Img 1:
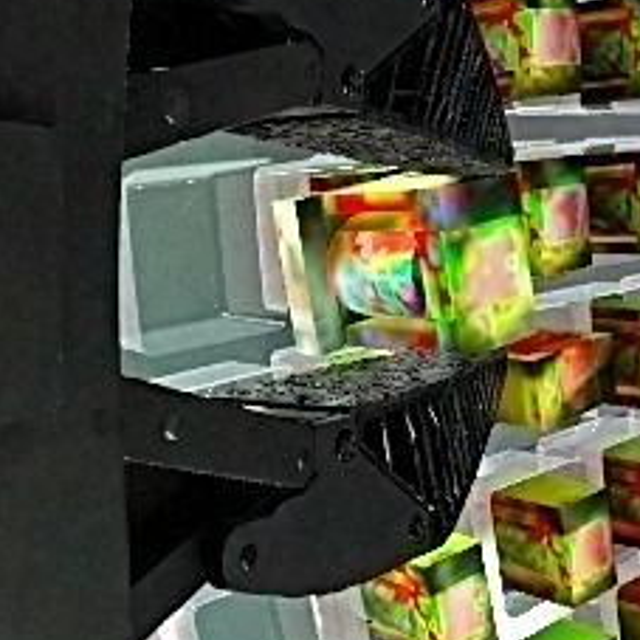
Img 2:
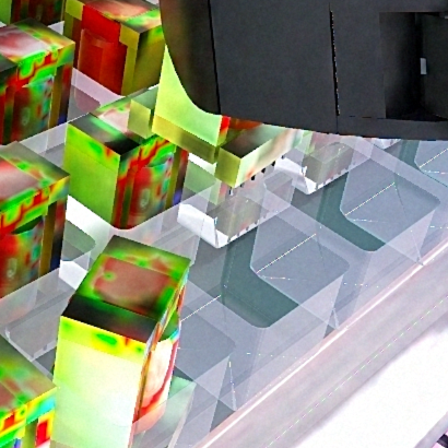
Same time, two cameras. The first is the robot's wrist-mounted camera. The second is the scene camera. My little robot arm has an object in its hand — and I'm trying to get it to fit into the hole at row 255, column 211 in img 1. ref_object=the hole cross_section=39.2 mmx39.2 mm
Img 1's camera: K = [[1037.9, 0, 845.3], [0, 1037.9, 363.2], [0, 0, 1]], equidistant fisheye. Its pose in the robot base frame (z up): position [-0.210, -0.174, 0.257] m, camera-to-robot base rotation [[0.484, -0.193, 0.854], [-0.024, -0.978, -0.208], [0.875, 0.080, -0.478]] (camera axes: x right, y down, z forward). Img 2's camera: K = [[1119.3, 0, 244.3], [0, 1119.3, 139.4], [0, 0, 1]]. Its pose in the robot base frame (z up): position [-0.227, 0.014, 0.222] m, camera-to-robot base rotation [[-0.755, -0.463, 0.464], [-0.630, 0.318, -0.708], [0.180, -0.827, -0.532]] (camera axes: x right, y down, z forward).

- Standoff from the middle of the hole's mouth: 20.7 mm
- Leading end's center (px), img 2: [212, 151]
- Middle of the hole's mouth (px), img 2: [250, 257]
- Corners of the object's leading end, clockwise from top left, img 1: [271, 215], [384, 189], [400, 299], [291, 334]
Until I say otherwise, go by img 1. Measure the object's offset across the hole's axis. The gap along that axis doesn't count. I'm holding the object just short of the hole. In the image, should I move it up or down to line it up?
up
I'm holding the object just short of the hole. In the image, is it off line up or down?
down
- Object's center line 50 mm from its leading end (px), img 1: [482, 263]
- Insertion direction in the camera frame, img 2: [-0.18, 0.83, 0.53]
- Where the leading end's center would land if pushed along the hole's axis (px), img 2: [200, 212]
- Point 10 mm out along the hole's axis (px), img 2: [257, 227]
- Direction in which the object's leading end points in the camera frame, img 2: [-0.18, 0.83, 0.53]
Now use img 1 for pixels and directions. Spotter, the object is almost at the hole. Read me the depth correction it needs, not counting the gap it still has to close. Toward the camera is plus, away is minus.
+22.1 mm
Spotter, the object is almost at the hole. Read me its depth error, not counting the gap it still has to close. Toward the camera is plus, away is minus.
-22.1 mm
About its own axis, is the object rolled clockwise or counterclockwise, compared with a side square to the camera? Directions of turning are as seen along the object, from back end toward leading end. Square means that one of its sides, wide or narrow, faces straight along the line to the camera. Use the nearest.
Counterclockwise
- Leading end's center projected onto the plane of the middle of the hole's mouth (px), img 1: [292, 258]
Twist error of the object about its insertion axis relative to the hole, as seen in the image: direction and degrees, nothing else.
counterclockwise 5°
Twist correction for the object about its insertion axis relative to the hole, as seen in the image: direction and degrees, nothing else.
clockwise 5°
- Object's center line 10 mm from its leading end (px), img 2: [218, 119]
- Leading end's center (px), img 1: [338, 259]
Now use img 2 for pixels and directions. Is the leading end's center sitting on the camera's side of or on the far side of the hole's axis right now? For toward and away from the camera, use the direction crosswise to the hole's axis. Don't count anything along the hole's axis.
Far side
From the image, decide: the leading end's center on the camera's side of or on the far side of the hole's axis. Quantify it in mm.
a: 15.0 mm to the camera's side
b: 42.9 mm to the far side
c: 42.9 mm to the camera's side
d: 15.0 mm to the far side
d
